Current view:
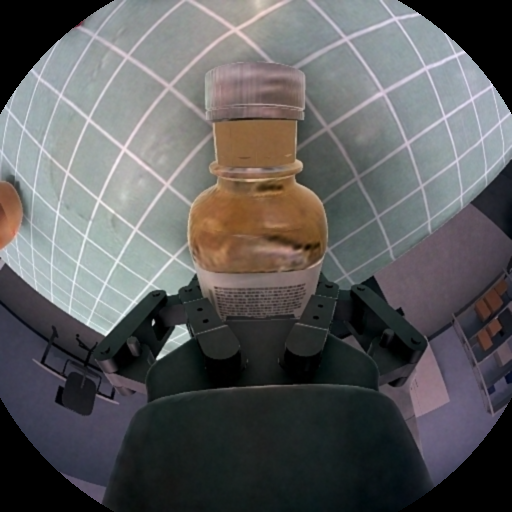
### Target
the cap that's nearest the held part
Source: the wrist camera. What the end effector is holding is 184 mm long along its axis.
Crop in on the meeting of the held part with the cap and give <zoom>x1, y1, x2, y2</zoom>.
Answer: <zoom>100, 50, 350, 300</zoom>
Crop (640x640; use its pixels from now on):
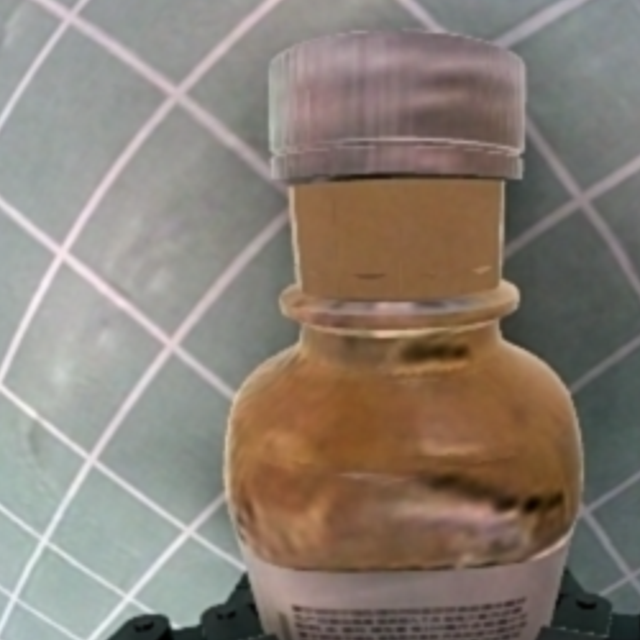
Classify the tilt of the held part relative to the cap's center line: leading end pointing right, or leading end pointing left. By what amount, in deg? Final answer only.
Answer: Left, 1.3 degrees
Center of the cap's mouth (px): [397, 173]
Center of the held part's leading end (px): [396, 178]
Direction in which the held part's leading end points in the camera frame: [-0.02, -0.78, -0.62]
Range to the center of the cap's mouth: 9.3 cm
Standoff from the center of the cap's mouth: 0.9 mm
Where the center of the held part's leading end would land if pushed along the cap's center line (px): [396, 173]
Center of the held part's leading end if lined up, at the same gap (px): [397, 178]
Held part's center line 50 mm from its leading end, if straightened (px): [396, 437]
